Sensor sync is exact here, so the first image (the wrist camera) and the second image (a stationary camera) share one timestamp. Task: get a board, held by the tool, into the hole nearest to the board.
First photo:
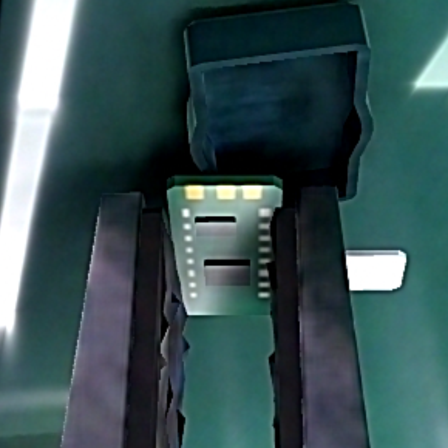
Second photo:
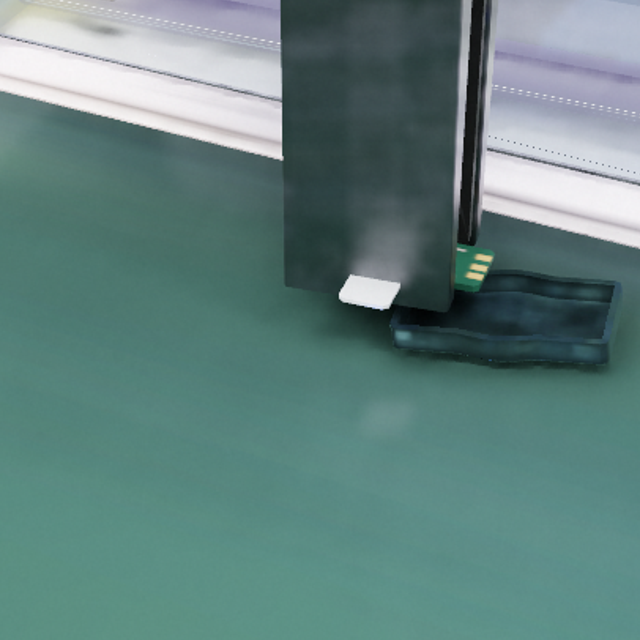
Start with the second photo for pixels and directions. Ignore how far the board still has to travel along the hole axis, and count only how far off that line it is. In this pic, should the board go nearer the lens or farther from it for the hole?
Nearer
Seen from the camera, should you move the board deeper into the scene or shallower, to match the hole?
Shallower
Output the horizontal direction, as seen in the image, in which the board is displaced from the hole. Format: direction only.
left
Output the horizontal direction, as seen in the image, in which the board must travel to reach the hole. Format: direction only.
right
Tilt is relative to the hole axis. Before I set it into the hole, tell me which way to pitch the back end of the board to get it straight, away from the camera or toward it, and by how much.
Toward the camera by 4.9°
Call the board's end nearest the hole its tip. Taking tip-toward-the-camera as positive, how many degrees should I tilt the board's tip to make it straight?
-4.9 degrees
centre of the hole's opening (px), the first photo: (281, 140)
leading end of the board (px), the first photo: (227, 245)
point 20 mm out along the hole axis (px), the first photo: (317, 362)
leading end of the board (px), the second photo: (396, 257)
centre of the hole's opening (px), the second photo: (506, 304)
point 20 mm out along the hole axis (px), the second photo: (497, 196)
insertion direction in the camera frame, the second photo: [0.06, 0.82, 0.58]
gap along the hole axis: 2.4 mm
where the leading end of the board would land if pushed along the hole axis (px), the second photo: (398, 270)
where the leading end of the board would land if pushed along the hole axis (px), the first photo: (224, 223)
